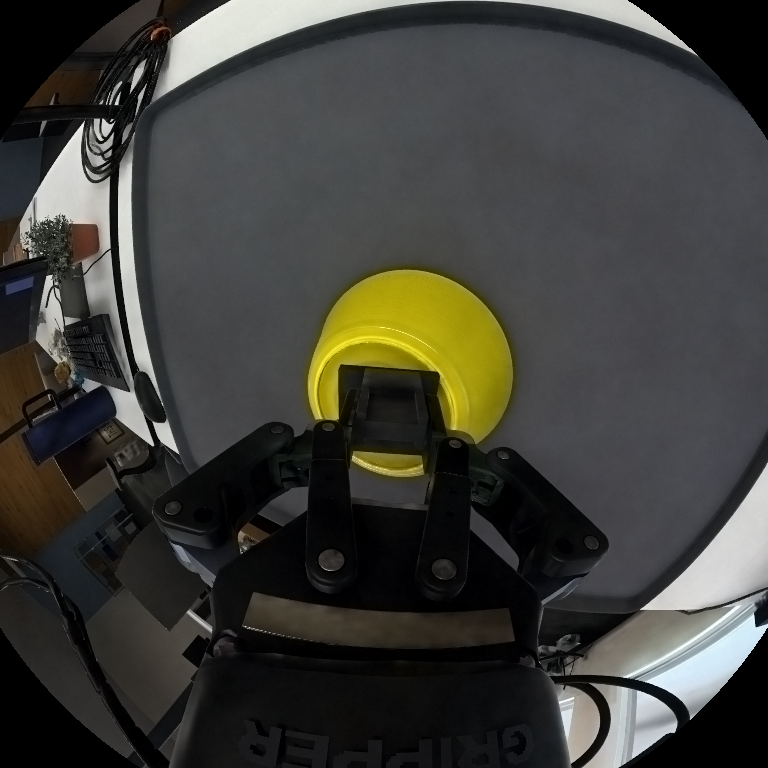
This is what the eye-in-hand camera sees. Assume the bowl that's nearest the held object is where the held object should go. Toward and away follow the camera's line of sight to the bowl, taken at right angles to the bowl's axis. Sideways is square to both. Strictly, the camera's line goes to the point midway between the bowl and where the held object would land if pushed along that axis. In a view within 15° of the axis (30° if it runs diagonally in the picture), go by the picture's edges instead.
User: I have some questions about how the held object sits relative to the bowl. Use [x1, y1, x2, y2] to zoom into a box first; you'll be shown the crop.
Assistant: [230, 160, 580, 510]
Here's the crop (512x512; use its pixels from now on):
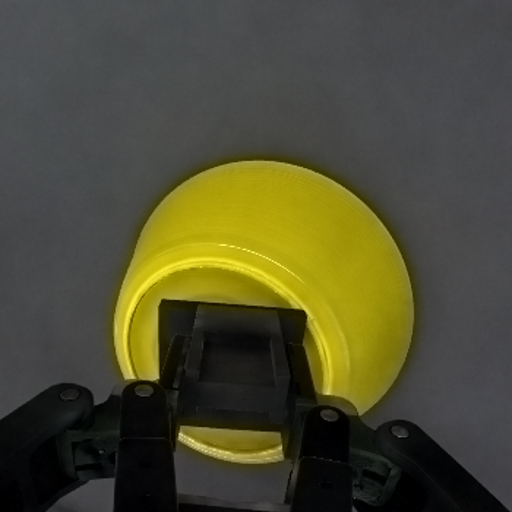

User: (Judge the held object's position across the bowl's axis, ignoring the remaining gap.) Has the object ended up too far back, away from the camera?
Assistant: No

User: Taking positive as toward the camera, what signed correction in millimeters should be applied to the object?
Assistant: -13 mm

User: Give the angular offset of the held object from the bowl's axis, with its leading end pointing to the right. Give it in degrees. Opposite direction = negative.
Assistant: -16

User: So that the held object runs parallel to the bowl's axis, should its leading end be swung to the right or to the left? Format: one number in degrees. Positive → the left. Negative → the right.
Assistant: -16

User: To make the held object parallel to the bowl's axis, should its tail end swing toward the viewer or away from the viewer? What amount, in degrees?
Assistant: 11 degrees away

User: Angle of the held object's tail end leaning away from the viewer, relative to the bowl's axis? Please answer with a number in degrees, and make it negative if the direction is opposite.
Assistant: -11
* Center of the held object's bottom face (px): (227, 369)
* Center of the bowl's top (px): (219, 366)
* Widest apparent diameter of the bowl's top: 249 px
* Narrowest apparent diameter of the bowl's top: 202 px
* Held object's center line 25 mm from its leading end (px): (226, 402)
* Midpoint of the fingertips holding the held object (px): (235, 364)
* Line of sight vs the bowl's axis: 37 degrees
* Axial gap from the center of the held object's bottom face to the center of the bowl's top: 1.6 cm
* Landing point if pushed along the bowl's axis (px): (239, 352)
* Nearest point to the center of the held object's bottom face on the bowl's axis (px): (206, 383)
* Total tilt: 20 degrees
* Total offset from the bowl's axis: 1.4 cm
